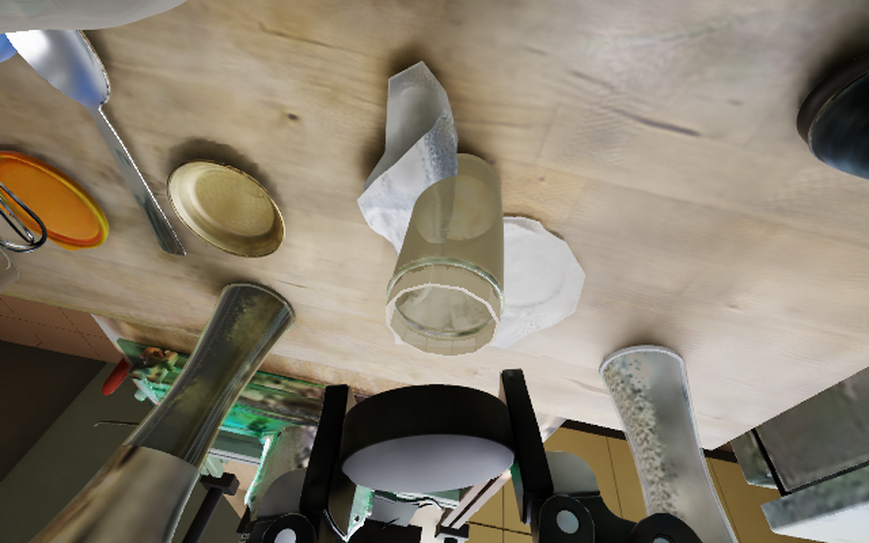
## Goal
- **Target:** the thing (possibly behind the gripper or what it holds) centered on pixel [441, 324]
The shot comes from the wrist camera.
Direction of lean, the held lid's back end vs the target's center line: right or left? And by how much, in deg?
11° right
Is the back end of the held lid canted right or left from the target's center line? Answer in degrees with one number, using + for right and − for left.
+11
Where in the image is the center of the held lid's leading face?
(427, 422)
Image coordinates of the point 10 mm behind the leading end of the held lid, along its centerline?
(428, 456)
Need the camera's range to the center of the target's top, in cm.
14.7 cm
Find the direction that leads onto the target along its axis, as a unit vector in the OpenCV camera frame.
[0.14, -0.68, 0.72]
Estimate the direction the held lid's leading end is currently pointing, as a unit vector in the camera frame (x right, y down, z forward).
[-0.05, -0.71, 0.71]
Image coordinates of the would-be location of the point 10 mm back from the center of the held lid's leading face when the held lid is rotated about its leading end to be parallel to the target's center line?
(421, 455)
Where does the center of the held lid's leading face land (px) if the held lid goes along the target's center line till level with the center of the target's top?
(442, 323)
